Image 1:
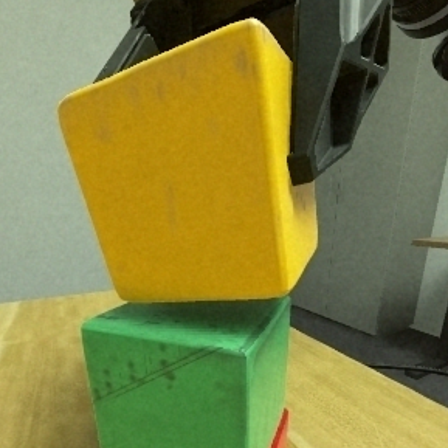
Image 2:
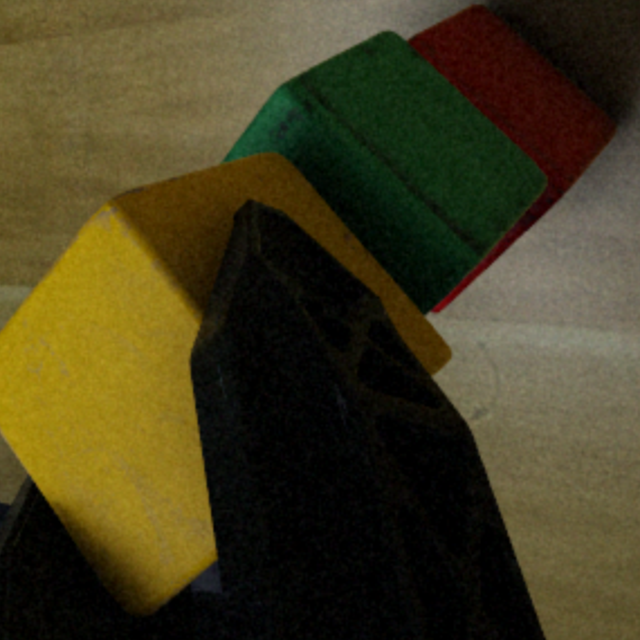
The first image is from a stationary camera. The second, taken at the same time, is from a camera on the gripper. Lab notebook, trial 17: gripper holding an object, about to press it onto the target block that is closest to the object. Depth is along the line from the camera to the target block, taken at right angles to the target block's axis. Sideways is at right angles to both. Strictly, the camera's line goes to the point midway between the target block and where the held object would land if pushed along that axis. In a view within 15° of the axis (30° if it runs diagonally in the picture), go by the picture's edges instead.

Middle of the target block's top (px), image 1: (198, 306)
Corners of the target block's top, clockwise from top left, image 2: (277, 80), (472, 272), (324, 411), (162, 238)
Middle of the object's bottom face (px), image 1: (228, 273)
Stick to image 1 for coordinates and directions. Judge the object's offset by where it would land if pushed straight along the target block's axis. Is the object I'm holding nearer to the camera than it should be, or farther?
It's farther than it should be.
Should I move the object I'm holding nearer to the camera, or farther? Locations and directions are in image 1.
I should move it nearer.
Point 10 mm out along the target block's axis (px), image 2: (268, 280)
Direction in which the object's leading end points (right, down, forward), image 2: [0.53, -0.14, 0.83]
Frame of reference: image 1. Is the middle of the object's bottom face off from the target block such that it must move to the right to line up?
No
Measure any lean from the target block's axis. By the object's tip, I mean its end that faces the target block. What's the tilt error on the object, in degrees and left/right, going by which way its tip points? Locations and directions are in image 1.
10° right
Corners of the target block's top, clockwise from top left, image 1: (74, 322), (171, 282), (292, 293), (249, 351)
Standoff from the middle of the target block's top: 7.5 mm
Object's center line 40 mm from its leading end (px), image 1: (194, 88)
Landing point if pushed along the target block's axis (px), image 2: (310, 303)
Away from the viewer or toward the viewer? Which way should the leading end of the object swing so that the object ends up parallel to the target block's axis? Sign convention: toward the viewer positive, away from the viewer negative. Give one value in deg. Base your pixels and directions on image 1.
+2
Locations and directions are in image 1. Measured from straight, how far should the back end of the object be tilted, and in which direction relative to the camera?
2°, away from the camera
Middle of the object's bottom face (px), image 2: (286, 324)
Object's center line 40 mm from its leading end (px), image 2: (119, 418)
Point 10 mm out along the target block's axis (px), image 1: (196, 266)
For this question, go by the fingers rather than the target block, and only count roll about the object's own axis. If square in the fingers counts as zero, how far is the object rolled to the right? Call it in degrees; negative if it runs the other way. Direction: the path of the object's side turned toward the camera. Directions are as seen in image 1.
+1
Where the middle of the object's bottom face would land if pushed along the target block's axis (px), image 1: (228, 301)
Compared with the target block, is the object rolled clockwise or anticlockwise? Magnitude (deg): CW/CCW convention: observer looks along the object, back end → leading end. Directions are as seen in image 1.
Clockwise, 1 degree
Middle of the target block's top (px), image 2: (302, 254)
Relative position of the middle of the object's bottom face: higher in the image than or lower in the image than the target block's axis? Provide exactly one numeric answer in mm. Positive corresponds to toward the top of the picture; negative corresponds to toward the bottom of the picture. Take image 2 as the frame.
-6.9
